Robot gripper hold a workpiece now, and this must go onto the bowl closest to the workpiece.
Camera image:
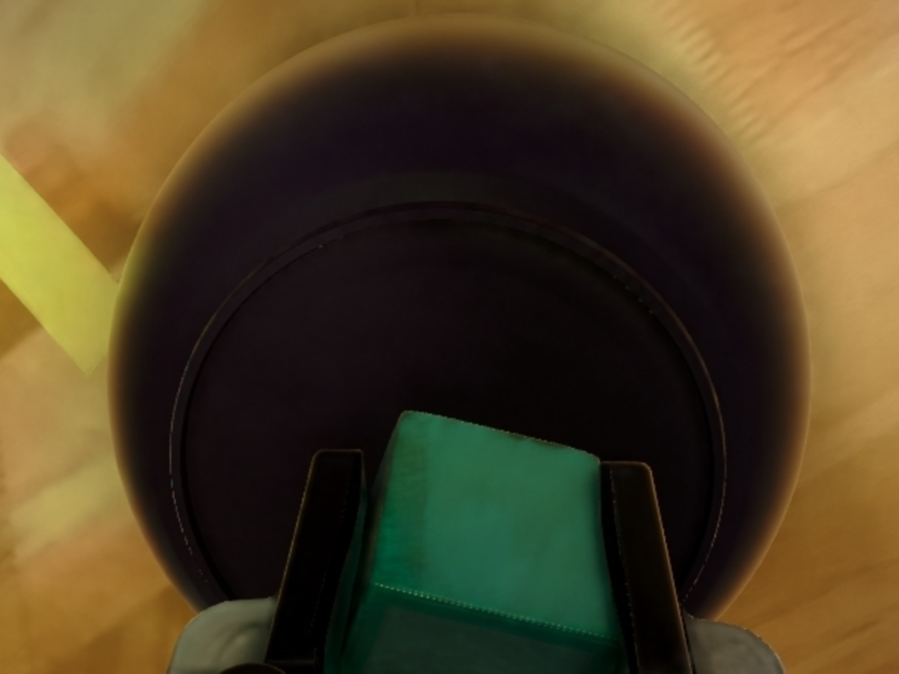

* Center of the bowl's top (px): [443, 479]
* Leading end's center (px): [480, 483]
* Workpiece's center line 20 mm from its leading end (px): [476, 585]
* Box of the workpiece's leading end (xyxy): [363, 400, 606, 555]
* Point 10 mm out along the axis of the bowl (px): [440, 504]
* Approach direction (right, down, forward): [0.05, -0.28, 0.96]
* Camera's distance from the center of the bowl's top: 17.4 cm
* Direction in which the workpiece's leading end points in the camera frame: [0.06, -0.57, 0.82]
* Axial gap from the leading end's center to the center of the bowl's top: 23.7 mm
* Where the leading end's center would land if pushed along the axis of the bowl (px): [483, 424]
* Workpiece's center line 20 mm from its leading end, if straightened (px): [476, 549]

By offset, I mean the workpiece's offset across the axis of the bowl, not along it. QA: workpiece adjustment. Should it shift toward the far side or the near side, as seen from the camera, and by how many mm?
Far side, 11.9 mm

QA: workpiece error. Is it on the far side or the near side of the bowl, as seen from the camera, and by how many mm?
Near side, 11.9 mm

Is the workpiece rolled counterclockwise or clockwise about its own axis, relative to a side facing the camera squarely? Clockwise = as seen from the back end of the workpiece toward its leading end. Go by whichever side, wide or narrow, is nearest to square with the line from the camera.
Clockwise

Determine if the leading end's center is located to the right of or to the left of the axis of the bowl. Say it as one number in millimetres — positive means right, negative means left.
6.4

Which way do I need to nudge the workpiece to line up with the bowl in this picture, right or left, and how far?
Left, 6.4 mm

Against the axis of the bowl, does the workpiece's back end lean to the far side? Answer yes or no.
Yes

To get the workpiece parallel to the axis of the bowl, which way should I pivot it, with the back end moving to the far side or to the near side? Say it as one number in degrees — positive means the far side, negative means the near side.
-19

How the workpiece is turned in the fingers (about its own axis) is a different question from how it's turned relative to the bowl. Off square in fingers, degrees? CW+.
+16°
